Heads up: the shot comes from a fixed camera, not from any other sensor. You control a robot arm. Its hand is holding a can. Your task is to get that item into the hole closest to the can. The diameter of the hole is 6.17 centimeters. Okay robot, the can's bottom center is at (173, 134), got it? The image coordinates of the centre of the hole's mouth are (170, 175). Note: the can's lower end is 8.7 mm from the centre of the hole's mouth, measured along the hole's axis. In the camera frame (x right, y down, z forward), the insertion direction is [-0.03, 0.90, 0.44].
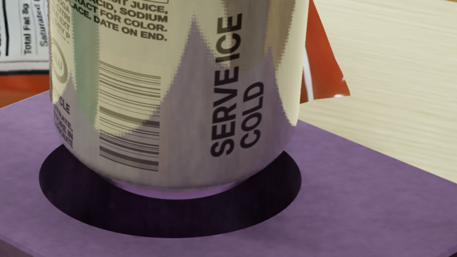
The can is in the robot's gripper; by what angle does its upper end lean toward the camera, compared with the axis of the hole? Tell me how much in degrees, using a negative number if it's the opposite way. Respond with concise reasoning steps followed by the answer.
If it were straight, the can would be seen about 65° from end-on
It's seen about 50° from end-on
Its upper end leans 65 - 50 = 15° toward the camera, so its bottom points away from the camera
Answer: 15
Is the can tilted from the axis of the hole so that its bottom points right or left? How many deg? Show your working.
Bottom at (173, 134)
30 mm back along its center line: (177, 32)
If it were straight, that would be at (175, 16)
The difference has a component of 2.2 px right
At about 4.42 px/mm, that's 2.2 / 4.42 = 0.5 mm
Its upper end leans asin(0.5 / 30) = 1° that way, so its bottom points left
Answer: left, 1°
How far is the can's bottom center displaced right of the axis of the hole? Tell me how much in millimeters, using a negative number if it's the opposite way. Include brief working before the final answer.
Bottom at (173, 134), hole at (170, 175)
Gap along the axis ≈ 8.7 mm
Pushed straight in, it lands at (173, 168)
Its miss has a component of 2.6 px right
Scale that way ≈ 4.23 px/mm
Offset = 2.6 / 4.23 = 0.6 mm
Answer: 0.6
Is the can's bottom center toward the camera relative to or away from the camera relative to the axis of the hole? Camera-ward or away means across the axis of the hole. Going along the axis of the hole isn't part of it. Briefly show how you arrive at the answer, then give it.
Bottom at (173, 134), hole at (170, 175)
Gap along the axis ≈ 8.7 mm
Pushed straight in, it lands at (173, 168)
Its miss has a component of 6.9 px away from the camera
Scale that way ≈ 1.9 px/mm
Offset = 6.9 / 1.9 = 3.6 mm
Answer: away
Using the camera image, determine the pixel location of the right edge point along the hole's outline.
(301, 176)
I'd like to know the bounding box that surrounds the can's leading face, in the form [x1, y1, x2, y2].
[73, 72, 273, 202]
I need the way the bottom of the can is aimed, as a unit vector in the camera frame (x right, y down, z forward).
[-0.06, 0.76, 0.65]
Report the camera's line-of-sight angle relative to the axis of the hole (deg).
63°
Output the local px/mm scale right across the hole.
4.2
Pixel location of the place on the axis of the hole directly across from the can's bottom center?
(171, 141)
